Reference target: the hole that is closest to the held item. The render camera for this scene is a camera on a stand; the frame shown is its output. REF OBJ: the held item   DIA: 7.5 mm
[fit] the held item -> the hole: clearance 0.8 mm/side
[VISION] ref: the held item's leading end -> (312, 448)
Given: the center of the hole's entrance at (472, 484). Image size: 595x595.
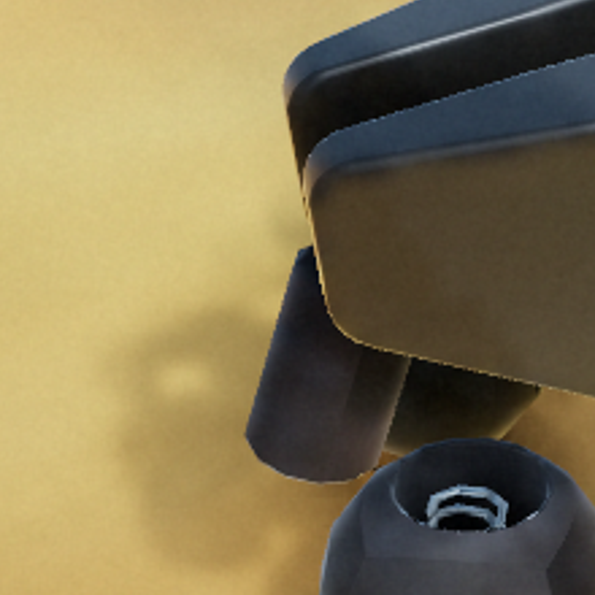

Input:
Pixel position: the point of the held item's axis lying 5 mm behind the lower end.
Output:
(333, 379)
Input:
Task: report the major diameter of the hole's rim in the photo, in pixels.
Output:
153 px
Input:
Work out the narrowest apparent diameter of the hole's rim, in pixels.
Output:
85 px
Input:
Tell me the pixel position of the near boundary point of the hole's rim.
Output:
(475, 529)
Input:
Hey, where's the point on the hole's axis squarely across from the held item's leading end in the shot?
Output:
(474, 440)
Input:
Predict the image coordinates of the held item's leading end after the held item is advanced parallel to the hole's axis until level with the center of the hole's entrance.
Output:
(312, 493)
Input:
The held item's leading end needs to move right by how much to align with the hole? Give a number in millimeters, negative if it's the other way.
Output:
9
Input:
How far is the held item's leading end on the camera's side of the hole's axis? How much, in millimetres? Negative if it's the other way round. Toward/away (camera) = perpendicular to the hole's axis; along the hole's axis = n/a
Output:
0
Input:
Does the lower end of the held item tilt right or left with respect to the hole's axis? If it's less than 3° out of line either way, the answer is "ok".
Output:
left
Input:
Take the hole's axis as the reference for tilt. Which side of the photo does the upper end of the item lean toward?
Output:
The right.
